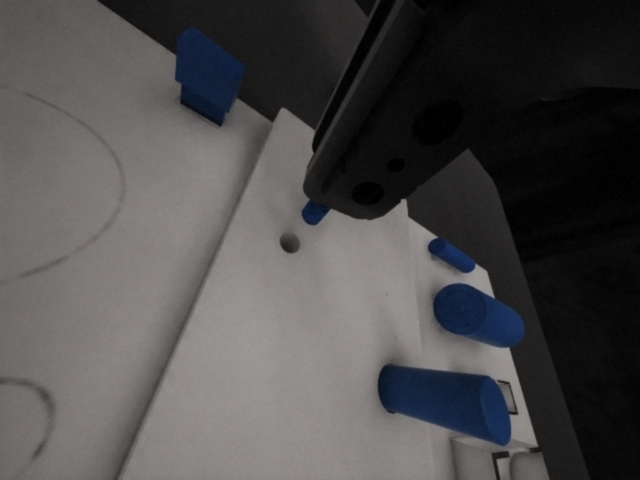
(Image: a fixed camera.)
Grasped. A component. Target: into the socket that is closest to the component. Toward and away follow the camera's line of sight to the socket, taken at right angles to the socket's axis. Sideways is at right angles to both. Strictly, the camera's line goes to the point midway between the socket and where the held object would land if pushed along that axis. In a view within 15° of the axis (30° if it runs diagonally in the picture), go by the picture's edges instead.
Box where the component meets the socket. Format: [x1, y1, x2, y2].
[250, 170, 350, 270]
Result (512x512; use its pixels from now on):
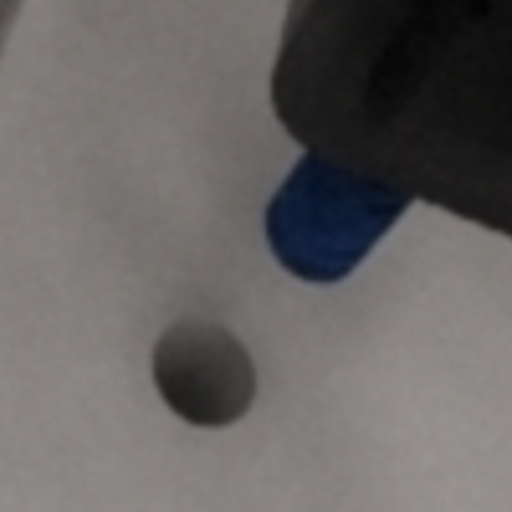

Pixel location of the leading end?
[309, 239]

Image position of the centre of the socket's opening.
[206, 371]

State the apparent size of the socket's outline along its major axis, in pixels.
115 px

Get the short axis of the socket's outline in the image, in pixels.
94 px

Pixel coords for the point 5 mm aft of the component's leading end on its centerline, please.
[336, 204]

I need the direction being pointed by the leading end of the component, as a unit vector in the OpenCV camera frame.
[-0.42, 0.42, 0.80]

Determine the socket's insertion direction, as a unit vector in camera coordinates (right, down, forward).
[-0.57, 0.35, 0.74]

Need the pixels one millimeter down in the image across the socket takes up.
12.9

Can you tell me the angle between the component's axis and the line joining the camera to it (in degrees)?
40°

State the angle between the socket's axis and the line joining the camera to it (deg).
35°

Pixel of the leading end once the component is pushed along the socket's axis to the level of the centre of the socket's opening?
[252, 285]

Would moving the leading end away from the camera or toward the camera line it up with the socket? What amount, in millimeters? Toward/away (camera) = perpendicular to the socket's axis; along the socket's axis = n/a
toward, 9.0 mm

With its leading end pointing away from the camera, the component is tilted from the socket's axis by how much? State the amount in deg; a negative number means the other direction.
5

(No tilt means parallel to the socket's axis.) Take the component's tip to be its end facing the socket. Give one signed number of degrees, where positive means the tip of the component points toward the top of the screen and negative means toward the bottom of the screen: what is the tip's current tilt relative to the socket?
-8

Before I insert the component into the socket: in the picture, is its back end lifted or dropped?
Lifted
